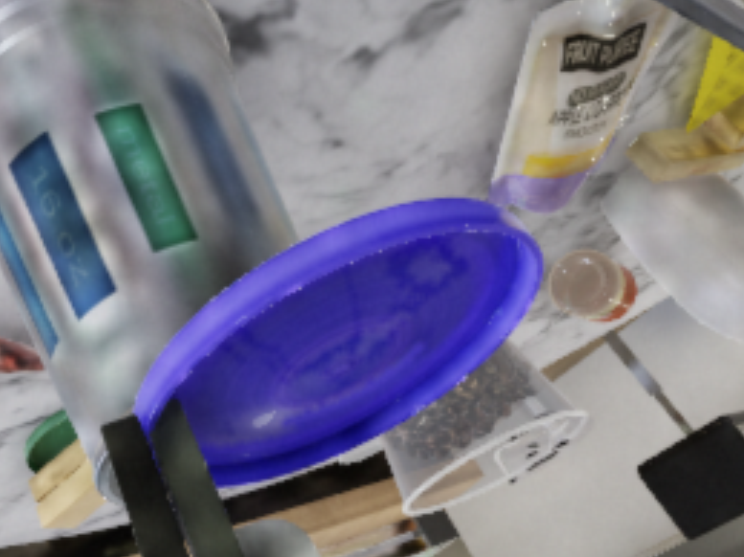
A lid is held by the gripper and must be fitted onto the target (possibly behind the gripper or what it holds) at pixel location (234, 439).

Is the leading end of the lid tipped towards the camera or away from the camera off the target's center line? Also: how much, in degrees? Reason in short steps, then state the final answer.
If it were straight, the lid would be seen about 66° from end-on
It's seen about 66° from end-on
Its tail end leans 66 - 66 = 0°
Answer: 0°
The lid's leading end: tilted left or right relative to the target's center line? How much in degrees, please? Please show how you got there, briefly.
Leading end at [333, 354]
10 mm back along its center line: [356, 393]
If it were straight, that would be at [356, 393]
The difference has a component of 0.1 px right
At about 4.99 px/mm, that's 0.1 / 4.99 = 0.0 mm
Its tail end leans asin(0.0 / 10) = 0° that way
Answer: 0°
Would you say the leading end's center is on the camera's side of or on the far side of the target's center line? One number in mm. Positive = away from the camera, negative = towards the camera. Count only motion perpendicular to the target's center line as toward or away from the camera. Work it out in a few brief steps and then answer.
Leading end at [333, 354], target at [234, 439]
Gap along the axis ≈ 0.8 mm
Pushed straight on, it lands at [331, 350]
Its miss has a component of 35.3 px towards the camera
Scale that way ≈ 1.77 px/mm
Offset = 35.3 / 1.77 = 19.9 mm
Answer: -19.9
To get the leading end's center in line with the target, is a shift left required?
Yes
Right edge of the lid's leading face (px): [523, 258]
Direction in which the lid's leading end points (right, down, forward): [-0.39, -0.78, 0.49]
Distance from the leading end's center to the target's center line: 34.3 mm
